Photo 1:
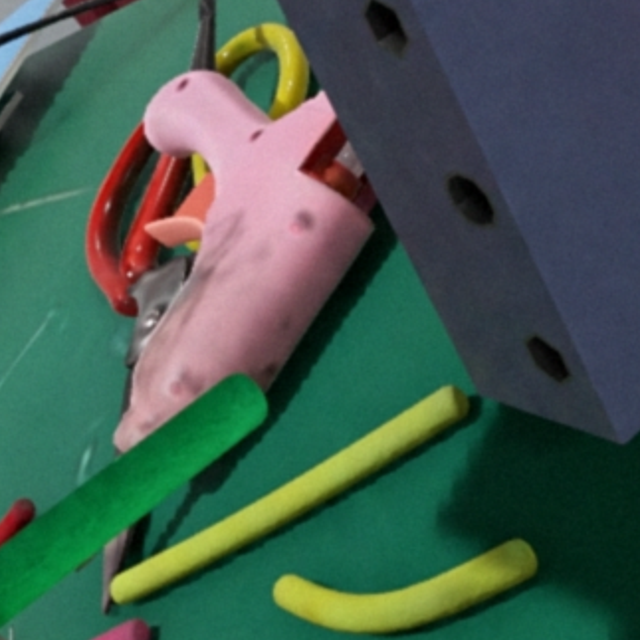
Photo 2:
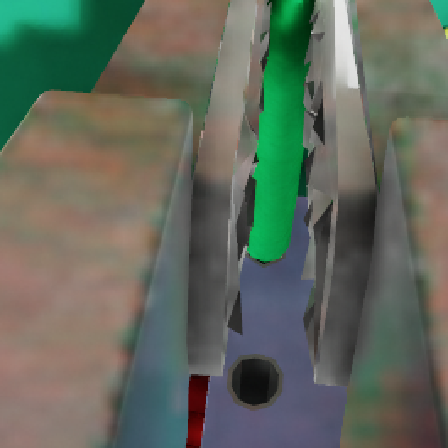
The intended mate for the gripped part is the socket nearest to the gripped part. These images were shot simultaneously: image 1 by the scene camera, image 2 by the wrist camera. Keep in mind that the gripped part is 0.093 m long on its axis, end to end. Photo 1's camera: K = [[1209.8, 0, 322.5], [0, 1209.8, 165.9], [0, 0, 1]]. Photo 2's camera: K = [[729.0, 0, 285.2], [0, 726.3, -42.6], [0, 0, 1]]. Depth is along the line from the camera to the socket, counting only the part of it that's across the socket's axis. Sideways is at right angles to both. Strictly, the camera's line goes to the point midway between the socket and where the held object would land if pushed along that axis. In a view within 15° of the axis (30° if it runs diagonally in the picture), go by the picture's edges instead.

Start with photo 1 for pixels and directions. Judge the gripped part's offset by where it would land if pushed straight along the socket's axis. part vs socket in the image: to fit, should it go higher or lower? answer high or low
high

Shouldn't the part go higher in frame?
Yes
